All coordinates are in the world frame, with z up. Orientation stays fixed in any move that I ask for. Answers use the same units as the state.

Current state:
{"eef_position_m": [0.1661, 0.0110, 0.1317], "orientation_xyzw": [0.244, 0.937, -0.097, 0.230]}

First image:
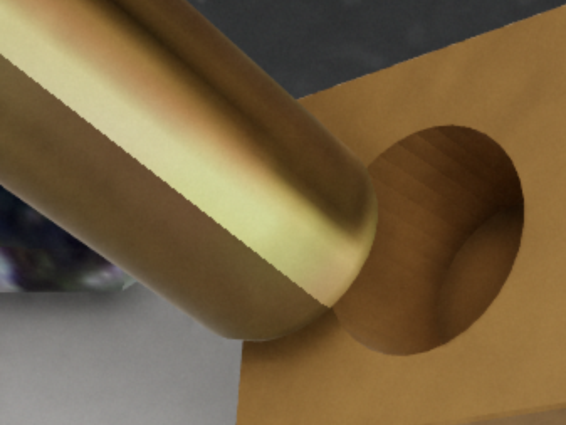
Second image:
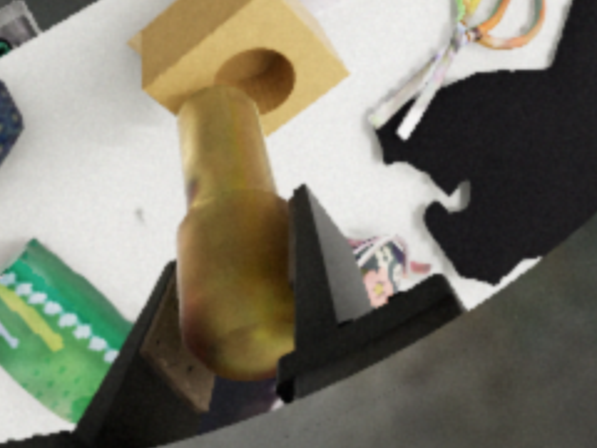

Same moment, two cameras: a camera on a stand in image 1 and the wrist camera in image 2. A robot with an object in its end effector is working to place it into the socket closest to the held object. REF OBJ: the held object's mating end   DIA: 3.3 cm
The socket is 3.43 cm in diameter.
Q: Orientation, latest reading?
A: [0.244, 0.937, -0.097, 0.230]
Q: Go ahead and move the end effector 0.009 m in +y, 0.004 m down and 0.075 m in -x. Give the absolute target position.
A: [0.0911, 0.0200, 0.1277]
